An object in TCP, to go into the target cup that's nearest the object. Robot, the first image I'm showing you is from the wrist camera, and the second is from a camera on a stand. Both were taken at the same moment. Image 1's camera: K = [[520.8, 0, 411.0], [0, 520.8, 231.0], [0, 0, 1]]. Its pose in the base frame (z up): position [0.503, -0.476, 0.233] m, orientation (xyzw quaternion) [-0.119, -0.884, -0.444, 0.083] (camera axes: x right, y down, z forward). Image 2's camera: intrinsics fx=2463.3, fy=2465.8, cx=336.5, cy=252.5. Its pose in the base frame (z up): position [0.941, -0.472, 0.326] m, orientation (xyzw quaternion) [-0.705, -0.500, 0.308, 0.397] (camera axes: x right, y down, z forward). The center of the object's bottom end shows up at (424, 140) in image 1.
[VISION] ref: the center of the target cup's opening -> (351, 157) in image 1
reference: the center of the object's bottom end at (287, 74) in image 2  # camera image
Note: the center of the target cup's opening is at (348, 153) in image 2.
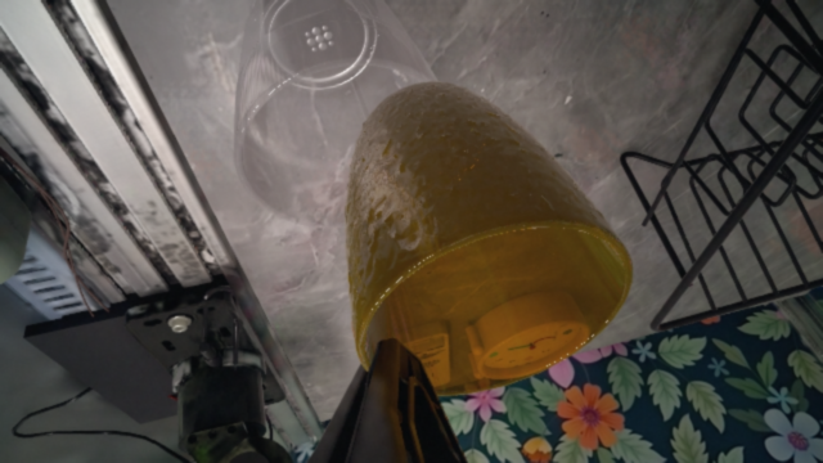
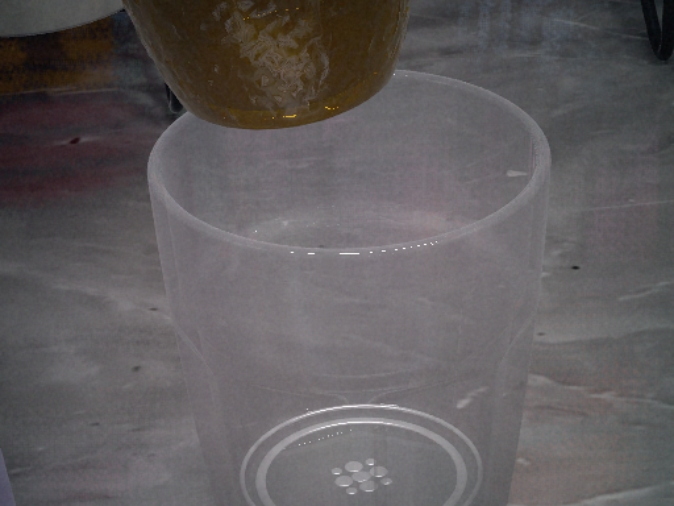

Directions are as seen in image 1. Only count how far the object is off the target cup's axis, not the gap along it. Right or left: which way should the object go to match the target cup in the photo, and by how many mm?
Left, 27.4 mm

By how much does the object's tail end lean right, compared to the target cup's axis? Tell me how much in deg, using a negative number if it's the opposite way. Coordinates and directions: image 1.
-1

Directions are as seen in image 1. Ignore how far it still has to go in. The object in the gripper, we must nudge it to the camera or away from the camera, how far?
Away from the camera, 3.1 mm.

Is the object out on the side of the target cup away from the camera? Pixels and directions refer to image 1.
No

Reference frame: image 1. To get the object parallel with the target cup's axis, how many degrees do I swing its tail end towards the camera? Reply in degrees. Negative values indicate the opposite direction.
-6

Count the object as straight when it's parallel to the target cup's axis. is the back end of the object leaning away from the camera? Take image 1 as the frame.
no
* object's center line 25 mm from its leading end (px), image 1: (441, 184)
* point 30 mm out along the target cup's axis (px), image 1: (367, 217)
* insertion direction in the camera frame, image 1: [-0.25, -0.77, 0.59]
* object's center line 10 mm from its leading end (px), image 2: (280, 33)
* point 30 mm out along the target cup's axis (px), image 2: (343, 20)
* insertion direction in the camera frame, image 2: [0.04, 0.87, 0.50]
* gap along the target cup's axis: 6.9 mm
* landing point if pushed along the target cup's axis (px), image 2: (288, 103)
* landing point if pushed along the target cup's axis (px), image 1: (419, 128)

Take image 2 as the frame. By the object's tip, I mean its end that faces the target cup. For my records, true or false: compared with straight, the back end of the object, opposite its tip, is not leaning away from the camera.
True

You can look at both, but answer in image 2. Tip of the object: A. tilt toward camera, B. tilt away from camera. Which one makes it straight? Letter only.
A
